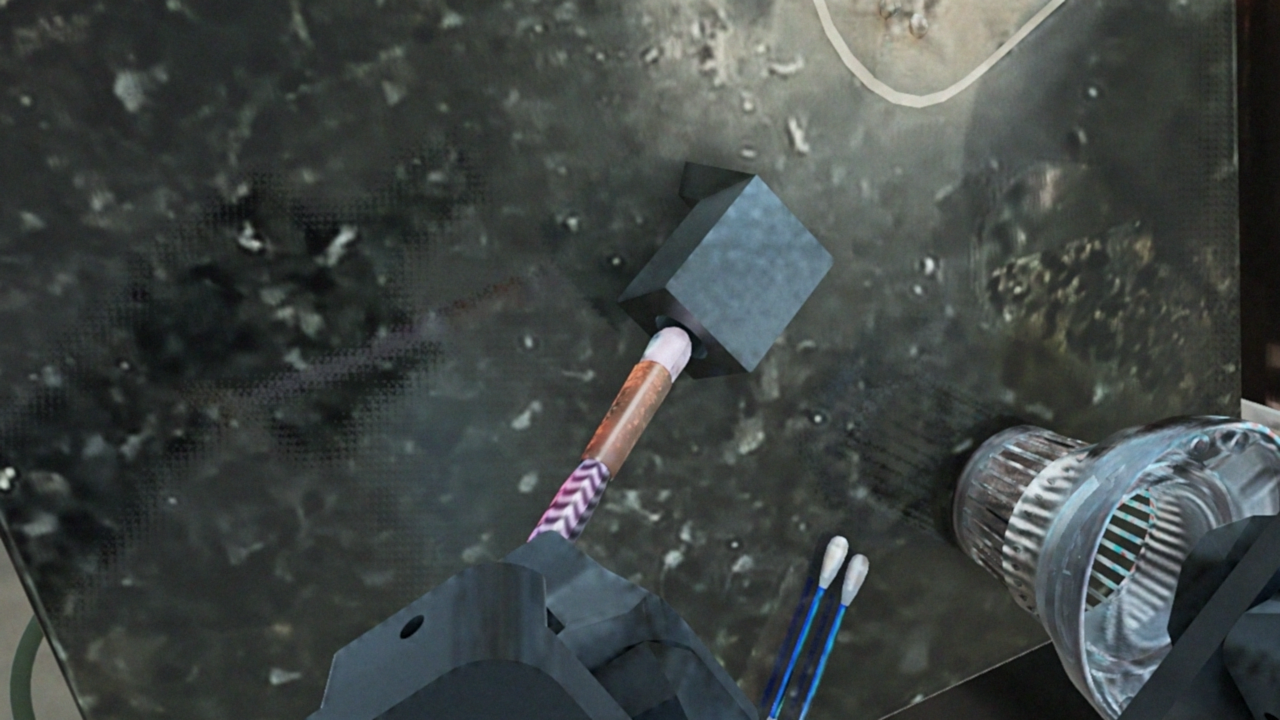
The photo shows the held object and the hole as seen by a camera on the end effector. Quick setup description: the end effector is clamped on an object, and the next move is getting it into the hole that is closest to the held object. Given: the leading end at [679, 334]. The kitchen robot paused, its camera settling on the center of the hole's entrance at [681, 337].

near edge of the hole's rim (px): [688, 327]
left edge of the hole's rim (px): [656, 317]
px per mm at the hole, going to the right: 4.3
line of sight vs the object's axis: 43 degrees
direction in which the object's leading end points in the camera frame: [0.39, -0.60, 0.70]
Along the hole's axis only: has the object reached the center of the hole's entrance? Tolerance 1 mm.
yes
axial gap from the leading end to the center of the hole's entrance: 0.8 mm
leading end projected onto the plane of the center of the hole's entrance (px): [681, 331]
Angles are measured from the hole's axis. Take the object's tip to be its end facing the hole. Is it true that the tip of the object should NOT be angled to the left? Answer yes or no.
yes
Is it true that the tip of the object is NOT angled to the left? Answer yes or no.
no
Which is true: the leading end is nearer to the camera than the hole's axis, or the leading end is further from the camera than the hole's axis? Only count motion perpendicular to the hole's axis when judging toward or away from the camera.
nearer
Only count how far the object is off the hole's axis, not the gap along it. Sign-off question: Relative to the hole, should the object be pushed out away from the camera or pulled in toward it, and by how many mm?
Out away from the camera, 3.1 mm
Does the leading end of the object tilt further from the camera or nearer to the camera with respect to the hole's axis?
further
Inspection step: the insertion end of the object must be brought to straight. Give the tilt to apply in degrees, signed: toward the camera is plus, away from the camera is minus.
25°
